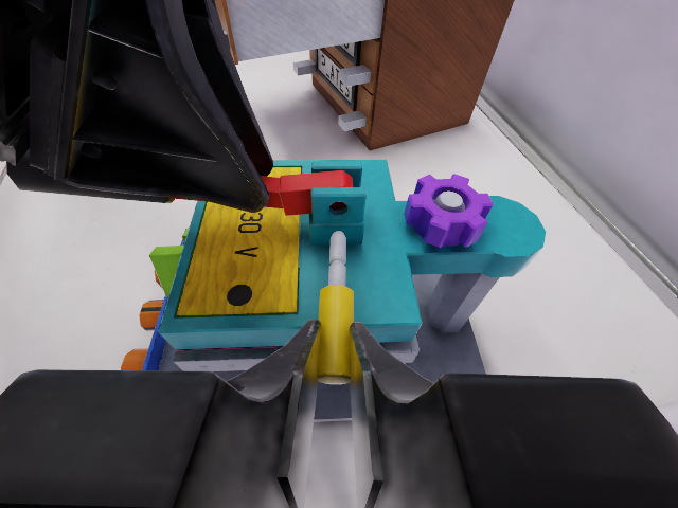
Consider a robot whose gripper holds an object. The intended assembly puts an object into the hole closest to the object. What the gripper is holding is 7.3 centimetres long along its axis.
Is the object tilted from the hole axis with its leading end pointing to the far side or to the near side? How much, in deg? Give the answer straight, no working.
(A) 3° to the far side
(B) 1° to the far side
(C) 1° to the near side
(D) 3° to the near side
D
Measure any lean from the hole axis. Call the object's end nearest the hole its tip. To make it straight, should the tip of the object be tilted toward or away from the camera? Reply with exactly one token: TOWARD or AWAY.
AWAY
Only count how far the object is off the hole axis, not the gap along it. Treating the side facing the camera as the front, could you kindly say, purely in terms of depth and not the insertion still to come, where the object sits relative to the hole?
Behind it
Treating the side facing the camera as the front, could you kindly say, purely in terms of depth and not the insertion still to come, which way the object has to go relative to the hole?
Toward the front
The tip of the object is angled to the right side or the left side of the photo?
It is angled to the right side.
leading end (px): x=338, y=233
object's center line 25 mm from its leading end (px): x=337, y=275
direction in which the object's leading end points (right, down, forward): [0.02, -0.83, 0.56]
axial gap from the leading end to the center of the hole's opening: 12.0 mm
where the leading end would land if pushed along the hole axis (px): x=337, y=216
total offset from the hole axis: 4.6 mm
